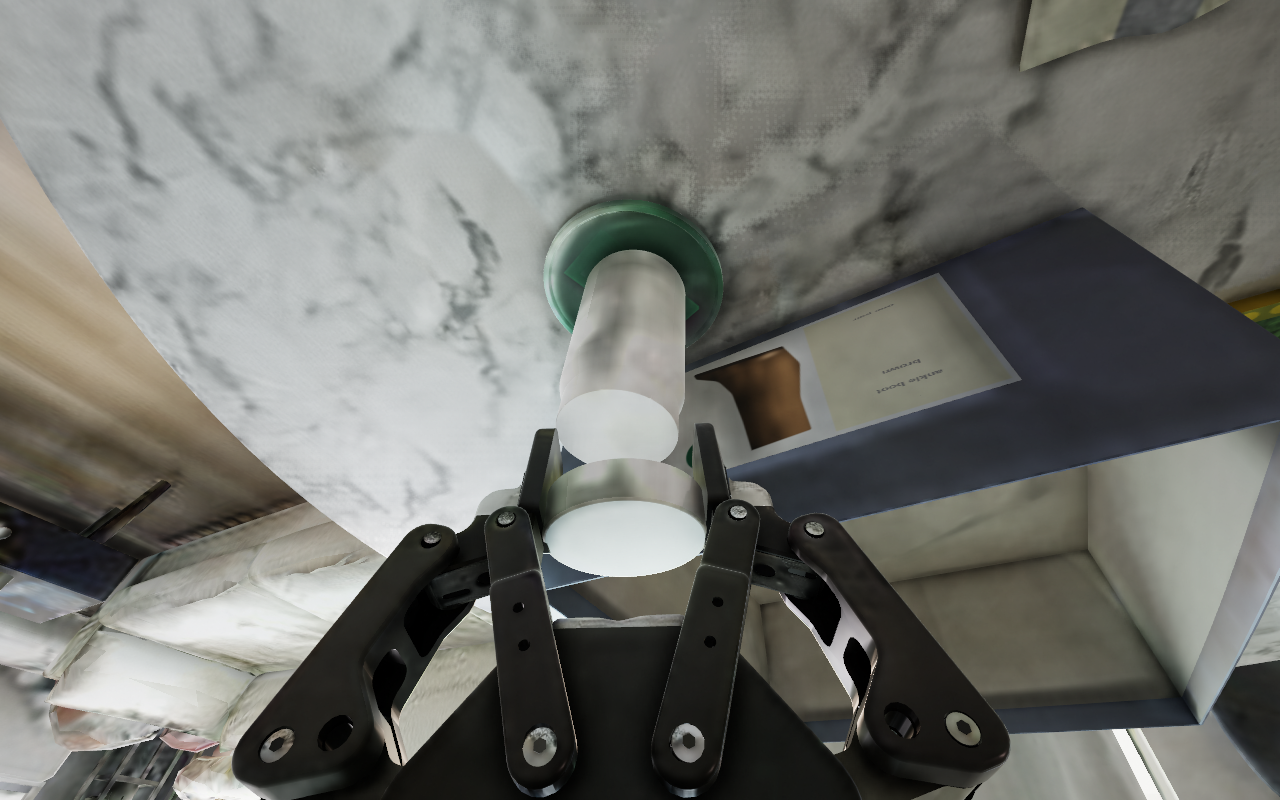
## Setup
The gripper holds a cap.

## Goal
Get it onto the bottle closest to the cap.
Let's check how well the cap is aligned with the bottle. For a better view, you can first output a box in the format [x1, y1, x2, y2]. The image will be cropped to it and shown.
[510, 340, 760, 590]
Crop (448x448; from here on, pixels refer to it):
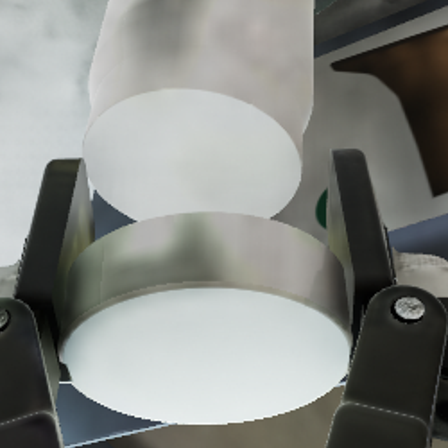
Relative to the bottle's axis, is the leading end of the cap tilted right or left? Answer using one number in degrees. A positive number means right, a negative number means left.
-6
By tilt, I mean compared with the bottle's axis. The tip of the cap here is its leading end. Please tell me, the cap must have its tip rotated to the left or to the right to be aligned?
To the right.
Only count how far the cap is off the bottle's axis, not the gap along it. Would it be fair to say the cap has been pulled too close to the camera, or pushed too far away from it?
pushed
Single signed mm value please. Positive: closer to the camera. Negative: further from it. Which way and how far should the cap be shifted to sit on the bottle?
1.3
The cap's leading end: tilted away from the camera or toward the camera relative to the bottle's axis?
Toward
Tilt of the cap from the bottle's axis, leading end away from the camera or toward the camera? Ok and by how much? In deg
2 degrees toward
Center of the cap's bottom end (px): [206, 294]
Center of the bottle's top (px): [191, 168]
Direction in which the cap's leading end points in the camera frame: [-0.02, -0.73, 0.68]
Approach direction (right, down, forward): [0.07, -0.70, 0.71]
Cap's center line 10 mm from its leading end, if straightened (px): [201, 344]
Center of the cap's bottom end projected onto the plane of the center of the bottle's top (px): [219, 175]
